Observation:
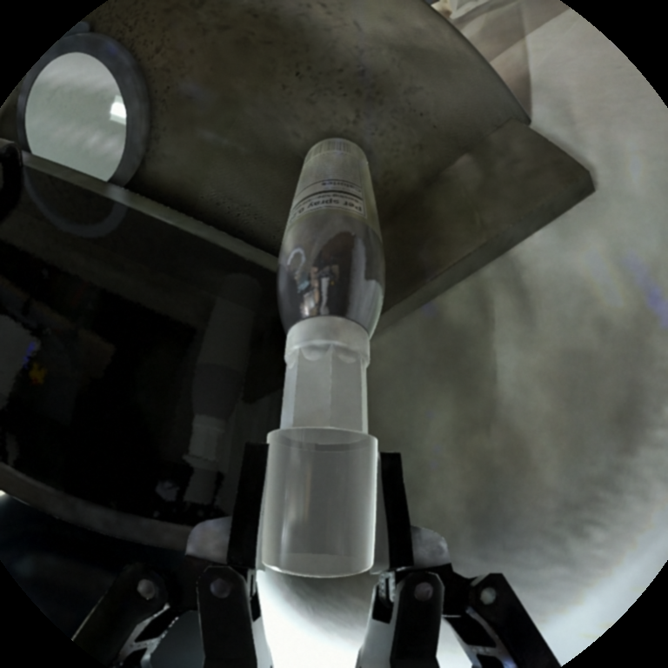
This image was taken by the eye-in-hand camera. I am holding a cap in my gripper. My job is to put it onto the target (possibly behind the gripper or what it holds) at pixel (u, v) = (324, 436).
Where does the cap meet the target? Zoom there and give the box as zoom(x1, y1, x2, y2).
zoom(190, 350, 420, 580)
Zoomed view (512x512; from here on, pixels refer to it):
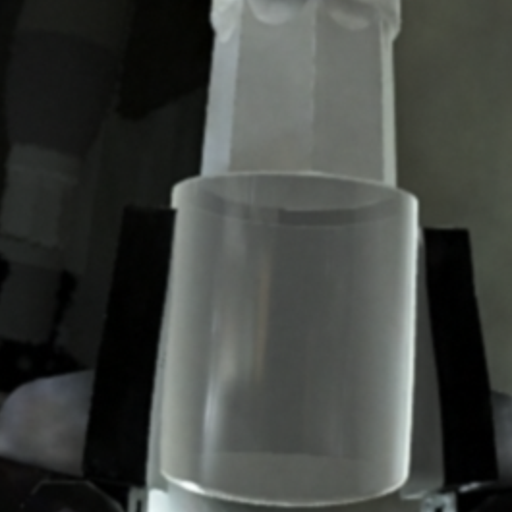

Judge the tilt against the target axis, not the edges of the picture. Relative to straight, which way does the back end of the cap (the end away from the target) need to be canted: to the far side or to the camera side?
Far side

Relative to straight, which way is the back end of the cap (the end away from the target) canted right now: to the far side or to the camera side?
Camera side

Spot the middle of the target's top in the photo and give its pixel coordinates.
(298, 193)

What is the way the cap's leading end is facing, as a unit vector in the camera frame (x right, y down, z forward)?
[0.03, -0.82, 0.58]

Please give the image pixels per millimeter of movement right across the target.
6.6

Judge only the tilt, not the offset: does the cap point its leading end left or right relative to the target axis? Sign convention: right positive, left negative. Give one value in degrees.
+1

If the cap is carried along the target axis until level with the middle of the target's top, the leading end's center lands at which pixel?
(295, 189)

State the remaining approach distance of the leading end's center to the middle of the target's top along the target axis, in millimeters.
2.3 mm

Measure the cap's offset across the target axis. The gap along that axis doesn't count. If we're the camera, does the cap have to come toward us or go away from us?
away from us

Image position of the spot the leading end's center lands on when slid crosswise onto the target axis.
(298, 208)

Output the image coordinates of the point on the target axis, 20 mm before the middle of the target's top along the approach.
(294, 322)
